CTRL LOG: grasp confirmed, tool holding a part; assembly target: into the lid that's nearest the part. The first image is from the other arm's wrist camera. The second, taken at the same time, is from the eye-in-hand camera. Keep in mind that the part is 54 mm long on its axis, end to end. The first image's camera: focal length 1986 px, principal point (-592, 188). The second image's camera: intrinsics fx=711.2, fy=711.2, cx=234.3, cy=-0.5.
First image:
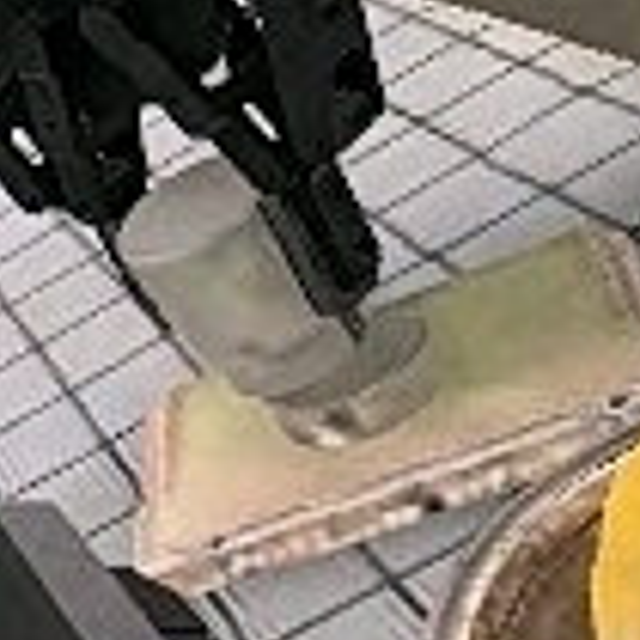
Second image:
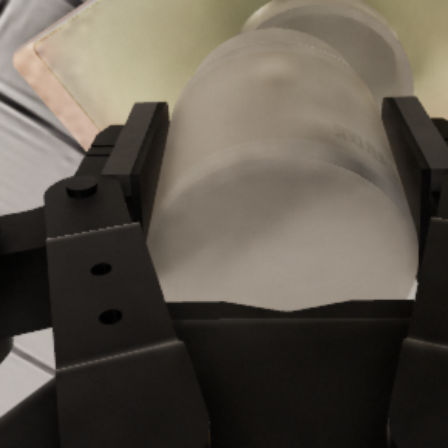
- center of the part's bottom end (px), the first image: (295, 346)
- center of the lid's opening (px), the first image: (341, 359)
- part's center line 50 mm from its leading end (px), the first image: (198, 212)
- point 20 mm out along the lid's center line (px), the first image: (305, 301)
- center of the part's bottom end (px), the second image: (273, 106)
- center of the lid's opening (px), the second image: (318, 93)
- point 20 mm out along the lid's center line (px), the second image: (326, 133)
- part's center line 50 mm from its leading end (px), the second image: (281, 254)
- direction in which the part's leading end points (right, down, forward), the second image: [0.02, -0.38, 0.92]
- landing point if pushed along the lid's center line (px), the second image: (273, 96)
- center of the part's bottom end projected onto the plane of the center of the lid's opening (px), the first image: (305, 362)
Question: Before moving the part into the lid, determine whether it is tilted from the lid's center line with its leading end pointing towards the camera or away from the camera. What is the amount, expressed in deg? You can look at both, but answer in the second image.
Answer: towards, 5°
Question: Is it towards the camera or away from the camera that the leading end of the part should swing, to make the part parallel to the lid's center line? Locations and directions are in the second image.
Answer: away
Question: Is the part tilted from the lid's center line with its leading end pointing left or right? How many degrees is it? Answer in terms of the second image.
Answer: right, 1°
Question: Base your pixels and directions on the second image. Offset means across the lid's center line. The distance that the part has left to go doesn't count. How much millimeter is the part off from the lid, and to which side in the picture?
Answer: 11 mm to the left
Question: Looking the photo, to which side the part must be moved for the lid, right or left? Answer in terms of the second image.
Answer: Right
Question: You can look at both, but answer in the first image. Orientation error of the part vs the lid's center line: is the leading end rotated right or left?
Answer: right
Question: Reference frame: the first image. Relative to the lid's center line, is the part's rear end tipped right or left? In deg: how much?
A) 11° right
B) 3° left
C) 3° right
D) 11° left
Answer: B
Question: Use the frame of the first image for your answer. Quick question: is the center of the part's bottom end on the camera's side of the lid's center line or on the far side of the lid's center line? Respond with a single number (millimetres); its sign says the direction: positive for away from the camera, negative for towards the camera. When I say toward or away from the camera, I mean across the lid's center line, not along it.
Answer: 8
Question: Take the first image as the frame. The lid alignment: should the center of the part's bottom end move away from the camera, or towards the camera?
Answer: towards
